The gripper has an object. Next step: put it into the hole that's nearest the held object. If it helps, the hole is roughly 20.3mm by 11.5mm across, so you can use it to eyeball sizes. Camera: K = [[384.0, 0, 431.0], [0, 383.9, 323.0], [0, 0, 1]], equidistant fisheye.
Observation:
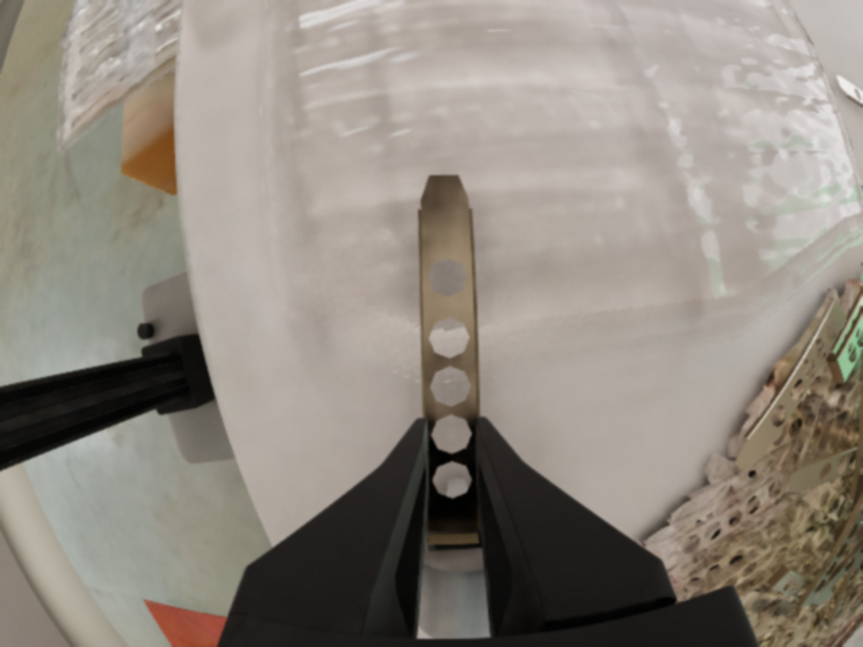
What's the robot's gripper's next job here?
Tilt the object's back end 7° closer to the camera, pivoting on its leading end. Move the object 3 mm right and 4 mm farther from the camera. Then guide it straight in.
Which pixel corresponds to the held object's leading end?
(453, 538)
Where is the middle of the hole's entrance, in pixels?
(462, 538)
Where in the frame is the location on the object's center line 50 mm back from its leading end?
(450, 384)
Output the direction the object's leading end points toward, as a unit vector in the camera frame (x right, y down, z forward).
[0.03, 1.00, -0.07]
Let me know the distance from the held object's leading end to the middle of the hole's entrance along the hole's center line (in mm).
3 mm
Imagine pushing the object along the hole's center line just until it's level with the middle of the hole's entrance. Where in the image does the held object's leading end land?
(453, 546)
